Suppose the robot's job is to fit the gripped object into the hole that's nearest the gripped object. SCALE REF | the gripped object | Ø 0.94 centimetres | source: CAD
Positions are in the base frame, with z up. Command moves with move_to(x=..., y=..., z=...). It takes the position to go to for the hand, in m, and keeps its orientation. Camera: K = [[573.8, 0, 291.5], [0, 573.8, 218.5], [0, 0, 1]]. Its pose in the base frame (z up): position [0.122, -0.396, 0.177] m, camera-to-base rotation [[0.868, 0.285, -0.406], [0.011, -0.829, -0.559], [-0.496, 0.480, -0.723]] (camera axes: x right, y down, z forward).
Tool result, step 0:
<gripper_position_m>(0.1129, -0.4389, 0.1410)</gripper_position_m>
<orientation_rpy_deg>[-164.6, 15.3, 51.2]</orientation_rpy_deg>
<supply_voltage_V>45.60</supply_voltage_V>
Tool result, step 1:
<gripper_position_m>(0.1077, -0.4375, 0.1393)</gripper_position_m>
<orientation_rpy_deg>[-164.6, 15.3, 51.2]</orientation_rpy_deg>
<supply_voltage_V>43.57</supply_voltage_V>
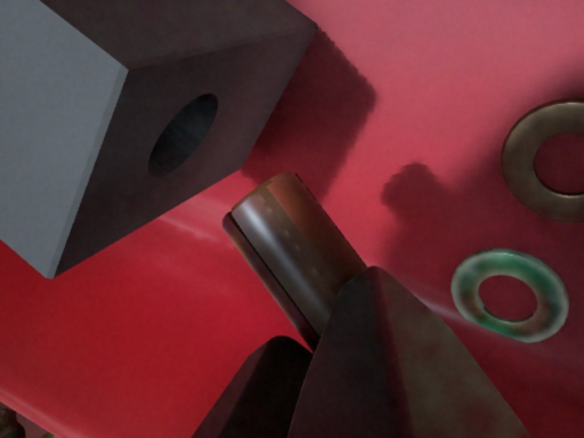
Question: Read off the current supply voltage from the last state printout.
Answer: 43.57 V
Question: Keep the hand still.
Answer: move_to(x=0.1077, y=-0.4375, z=0.1393)
